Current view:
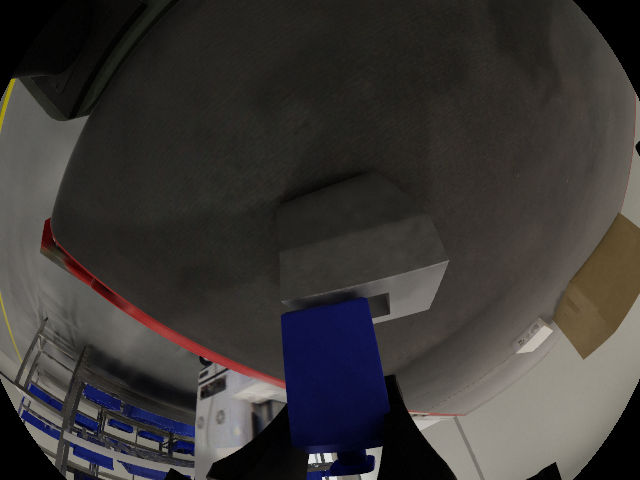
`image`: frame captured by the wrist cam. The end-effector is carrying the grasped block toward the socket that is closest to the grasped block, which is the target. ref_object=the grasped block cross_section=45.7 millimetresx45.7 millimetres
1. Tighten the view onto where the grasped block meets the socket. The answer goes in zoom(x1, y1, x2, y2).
zoom(170, 200, 450, 480)
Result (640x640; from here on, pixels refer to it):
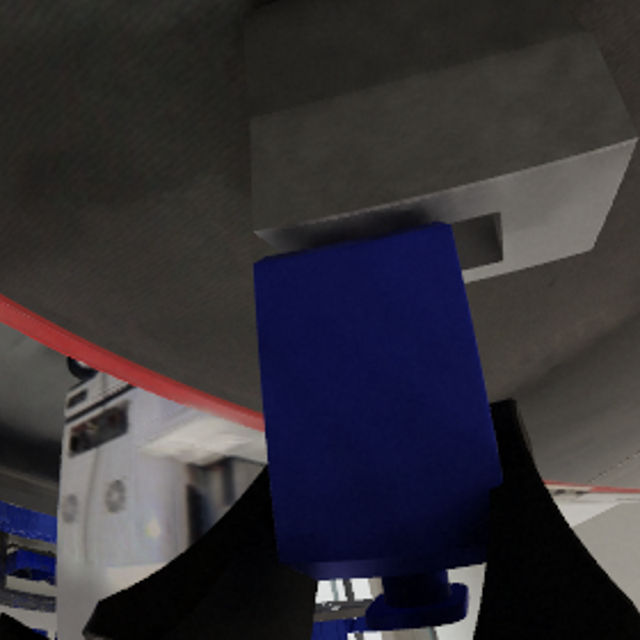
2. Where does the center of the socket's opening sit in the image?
[422, 258]
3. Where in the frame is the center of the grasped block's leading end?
[368, 266]
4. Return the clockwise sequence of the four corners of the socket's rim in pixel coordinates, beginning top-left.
[319, 251], [500, 210], [503, 260], [363, 291]
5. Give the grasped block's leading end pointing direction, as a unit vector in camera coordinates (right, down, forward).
[-0.12, -0.79, 0.60]
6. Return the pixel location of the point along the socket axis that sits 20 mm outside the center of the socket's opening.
[434, 324]
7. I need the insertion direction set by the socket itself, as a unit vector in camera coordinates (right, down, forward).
[-0.11, -0.80, 0.58]
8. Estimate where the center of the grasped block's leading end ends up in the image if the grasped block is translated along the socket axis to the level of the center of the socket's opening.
[365, 247]
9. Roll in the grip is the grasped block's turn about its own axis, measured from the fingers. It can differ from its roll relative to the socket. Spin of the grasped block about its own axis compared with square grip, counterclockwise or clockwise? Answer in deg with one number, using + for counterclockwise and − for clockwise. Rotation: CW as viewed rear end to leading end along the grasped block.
-10
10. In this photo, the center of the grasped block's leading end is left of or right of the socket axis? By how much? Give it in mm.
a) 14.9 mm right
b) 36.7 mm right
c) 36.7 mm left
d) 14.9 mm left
d
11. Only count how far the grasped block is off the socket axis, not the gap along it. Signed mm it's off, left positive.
14.9 mm
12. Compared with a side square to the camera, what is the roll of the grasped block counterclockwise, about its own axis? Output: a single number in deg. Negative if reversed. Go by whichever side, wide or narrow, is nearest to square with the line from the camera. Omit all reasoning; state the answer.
+9
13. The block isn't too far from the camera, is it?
No, it isn't.
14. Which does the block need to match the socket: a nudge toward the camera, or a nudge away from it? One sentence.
It needs a nudge away from the camera.
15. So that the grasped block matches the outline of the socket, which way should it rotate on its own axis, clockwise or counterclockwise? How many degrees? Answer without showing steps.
counterclockwise, 2°
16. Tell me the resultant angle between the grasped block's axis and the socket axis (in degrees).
1°
